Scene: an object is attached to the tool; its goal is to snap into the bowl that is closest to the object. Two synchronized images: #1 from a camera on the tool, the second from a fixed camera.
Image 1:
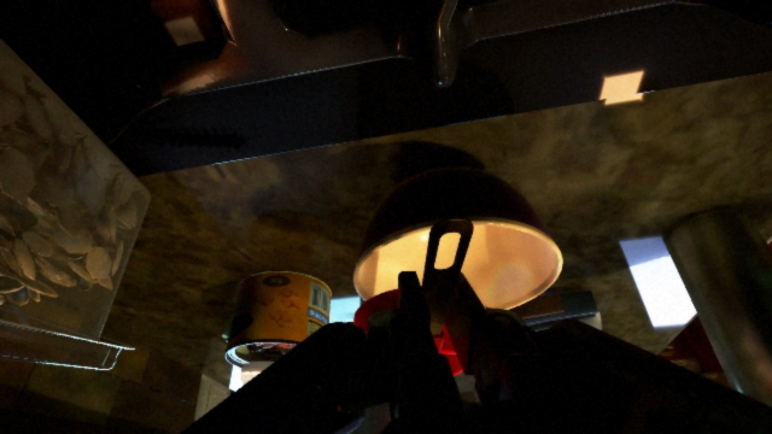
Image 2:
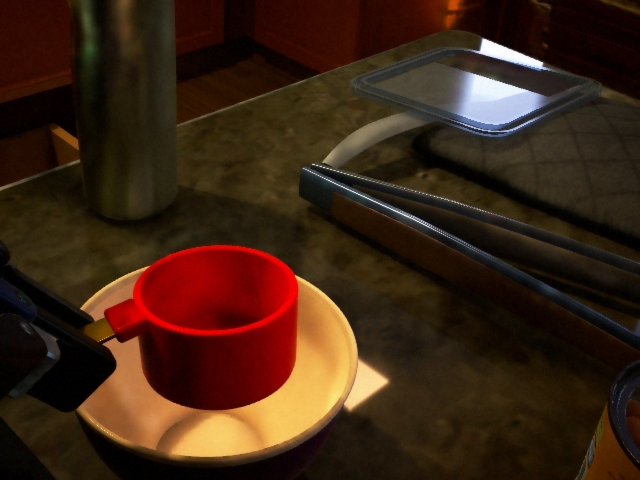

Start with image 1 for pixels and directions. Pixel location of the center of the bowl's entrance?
[455, 281]

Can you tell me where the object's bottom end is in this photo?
[404, 307]

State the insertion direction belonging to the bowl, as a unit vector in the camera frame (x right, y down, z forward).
[-0.02, -0.81, 0.58]

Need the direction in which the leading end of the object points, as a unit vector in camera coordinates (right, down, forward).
[-0.14, -0.81, 0.57]

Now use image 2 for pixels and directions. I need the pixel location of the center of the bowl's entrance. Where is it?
[212, 344]

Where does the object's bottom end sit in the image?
[219, 364]

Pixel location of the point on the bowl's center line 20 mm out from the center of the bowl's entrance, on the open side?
[212, 304]

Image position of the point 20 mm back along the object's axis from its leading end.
[217, 316]

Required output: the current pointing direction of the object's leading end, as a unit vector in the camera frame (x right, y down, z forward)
[-0.02, 0.87, 0.50]

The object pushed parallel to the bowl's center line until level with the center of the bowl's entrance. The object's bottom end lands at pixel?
[219, 406]

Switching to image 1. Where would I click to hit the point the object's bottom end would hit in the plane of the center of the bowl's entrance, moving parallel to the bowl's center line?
[402, 270]

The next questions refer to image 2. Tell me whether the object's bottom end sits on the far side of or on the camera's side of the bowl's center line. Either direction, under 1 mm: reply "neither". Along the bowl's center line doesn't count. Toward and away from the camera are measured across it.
camera's side

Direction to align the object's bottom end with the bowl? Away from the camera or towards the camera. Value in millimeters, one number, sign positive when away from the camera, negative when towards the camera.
+32.4

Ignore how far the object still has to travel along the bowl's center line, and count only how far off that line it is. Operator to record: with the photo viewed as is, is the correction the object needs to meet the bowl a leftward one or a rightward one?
Leftward

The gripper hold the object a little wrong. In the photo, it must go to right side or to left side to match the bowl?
Left side

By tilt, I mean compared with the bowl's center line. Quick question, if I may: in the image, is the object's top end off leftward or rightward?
It is off 3° leftward.

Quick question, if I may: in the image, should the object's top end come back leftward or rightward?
It should come back 3° rightward.

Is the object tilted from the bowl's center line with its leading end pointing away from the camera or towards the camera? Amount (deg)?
6° towards

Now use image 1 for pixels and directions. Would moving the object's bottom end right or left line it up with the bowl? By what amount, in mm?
27.9 mm right

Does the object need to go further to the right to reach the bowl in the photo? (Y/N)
Y
